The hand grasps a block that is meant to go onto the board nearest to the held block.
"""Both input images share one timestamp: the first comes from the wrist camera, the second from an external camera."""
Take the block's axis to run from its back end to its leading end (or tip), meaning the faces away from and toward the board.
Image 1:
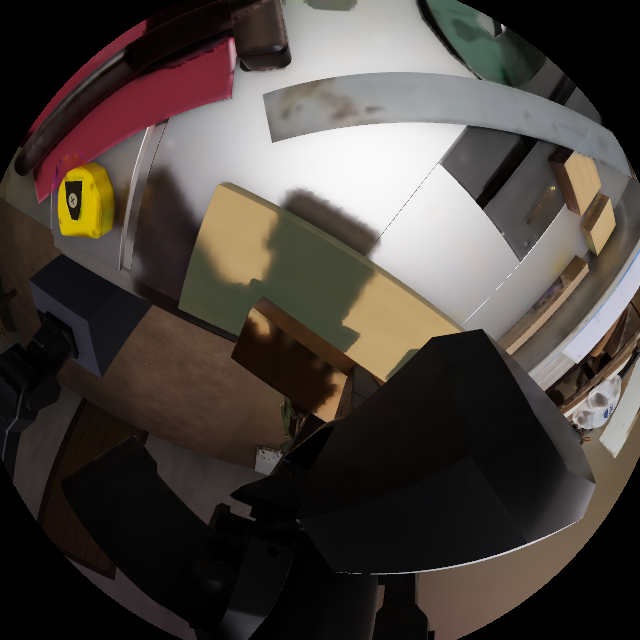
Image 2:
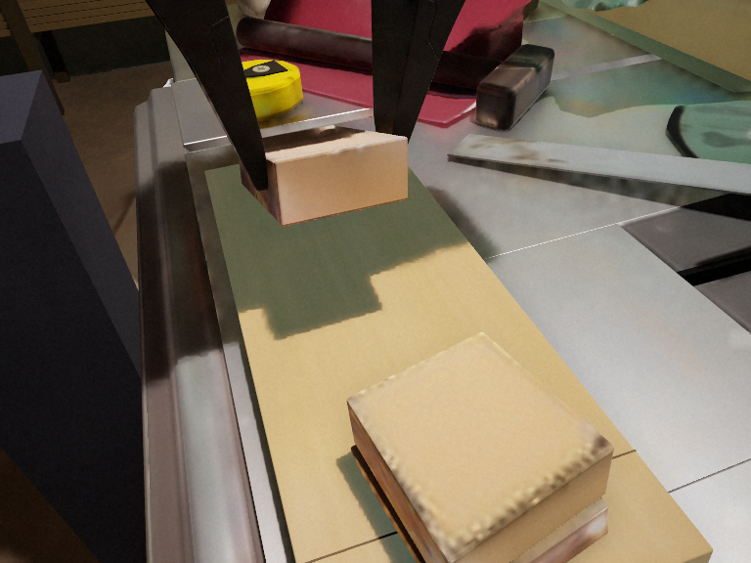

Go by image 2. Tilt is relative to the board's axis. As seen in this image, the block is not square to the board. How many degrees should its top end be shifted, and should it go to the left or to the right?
3 degrees, to the right
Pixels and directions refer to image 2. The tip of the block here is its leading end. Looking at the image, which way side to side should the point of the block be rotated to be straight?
Left
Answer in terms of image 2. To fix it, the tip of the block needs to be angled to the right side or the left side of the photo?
It needs to be angled to the left side.
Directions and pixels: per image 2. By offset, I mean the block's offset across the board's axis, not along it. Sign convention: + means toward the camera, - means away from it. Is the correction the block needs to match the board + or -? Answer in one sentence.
The correction is +.
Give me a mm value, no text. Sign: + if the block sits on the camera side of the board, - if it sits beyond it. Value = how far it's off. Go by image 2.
-21
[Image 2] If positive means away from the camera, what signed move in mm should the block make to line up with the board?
-21 mm
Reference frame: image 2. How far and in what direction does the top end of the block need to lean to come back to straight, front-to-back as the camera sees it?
21° toward the camera
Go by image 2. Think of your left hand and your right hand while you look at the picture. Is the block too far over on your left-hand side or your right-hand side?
It's too far over on the left-hand side.
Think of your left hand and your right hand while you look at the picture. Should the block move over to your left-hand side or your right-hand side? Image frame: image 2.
It should move over to the right-hand side.
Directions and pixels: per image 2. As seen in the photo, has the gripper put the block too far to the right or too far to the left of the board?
It has put it too far to the left.
